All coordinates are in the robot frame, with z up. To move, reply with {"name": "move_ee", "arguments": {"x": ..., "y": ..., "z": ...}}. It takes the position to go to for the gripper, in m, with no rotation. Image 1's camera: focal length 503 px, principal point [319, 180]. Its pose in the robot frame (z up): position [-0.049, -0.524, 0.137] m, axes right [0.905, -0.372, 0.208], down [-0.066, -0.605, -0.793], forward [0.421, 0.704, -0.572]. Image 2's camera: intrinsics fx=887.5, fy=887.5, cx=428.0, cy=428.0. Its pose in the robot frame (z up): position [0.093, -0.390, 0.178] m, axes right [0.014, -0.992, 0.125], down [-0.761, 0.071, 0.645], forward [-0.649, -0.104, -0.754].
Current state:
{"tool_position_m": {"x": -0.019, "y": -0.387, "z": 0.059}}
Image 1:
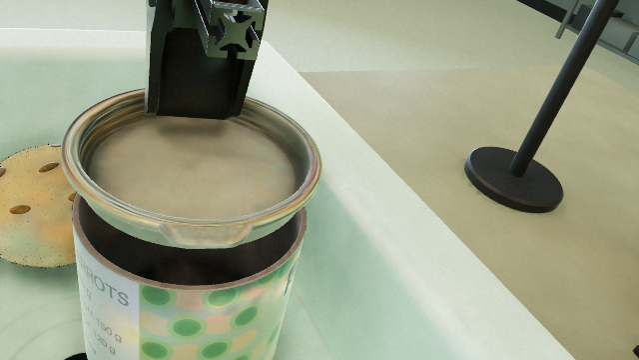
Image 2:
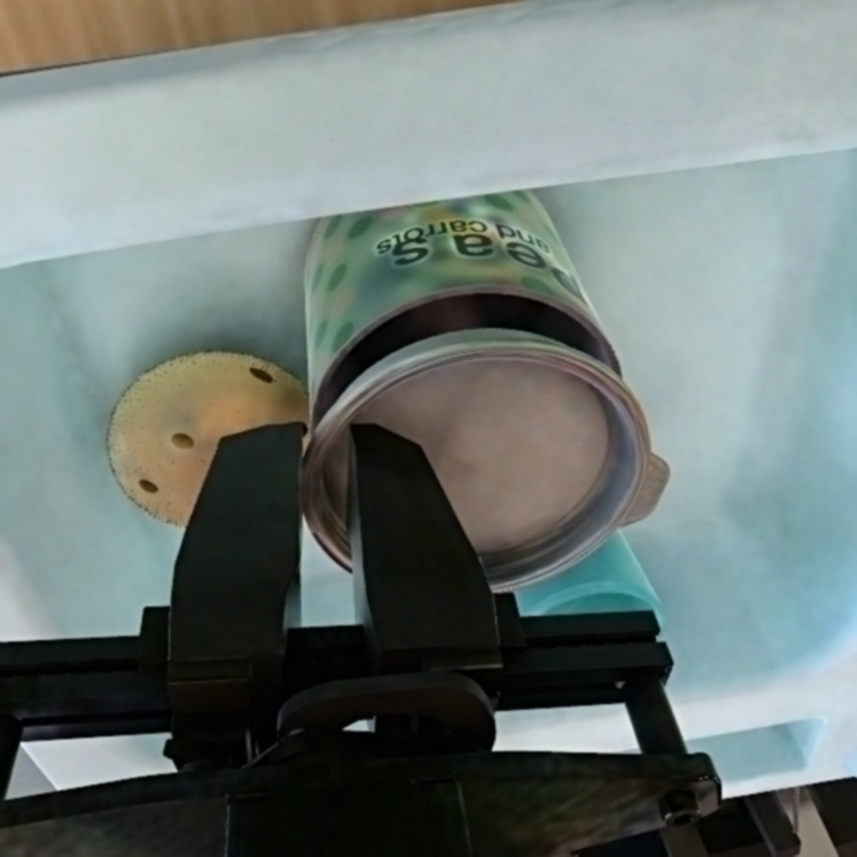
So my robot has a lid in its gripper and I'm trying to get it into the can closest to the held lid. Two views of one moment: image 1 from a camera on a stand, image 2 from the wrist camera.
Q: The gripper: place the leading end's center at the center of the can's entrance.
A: {"name": "move_ee", "arguments": {"x": -0.019, "y": -0.388, "z": 0.049}}
